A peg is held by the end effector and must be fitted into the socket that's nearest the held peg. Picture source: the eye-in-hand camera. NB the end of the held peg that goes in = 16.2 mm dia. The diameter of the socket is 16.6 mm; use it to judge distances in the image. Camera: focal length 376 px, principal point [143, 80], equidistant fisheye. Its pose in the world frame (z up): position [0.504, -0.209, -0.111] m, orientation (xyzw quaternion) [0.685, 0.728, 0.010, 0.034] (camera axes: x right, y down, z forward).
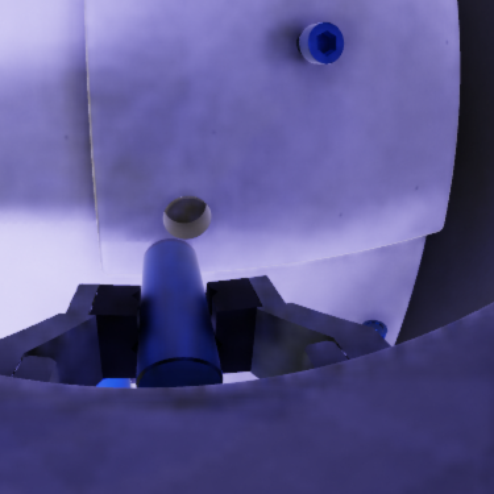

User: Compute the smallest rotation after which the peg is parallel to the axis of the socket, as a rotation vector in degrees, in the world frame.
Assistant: [0, 1, 0]

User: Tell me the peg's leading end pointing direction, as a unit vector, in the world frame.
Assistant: [0.01, 0.00, -1.00]

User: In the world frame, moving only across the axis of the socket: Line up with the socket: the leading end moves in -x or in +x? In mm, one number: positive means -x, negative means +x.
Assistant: 4.4

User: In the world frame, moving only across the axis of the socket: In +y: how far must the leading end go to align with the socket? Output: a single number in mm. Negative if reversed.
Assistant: 6.3

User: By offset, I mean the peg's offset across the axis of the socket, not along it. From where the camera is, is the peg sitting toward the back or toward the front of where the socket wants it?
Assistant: back

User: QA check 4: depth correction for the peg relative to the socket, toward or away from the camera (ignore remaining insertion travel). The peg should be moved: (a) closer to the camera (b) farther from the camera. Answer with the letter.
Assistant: a

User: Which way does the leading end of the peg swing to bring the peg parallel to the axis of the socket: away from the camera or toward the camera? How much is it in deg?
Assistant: 0°

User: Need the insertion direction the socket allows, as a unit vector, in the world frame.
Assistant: [0.00, 0.00, -1.00]
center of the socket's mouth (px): [187, 218]
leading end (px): [170, 261]
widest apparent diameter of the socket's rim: 48 px
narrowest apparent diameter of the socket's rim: 42 px
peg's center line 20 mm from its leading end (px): [172, 299]
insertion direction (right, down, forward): [0.04, -0.06, 1.00]
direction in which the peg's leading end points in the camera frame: [0.03, -0.05, 1.00]
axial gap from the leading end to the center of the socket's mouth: 22.6 mm
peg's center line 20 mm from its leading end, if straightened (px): [172, 300]
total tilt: 1°
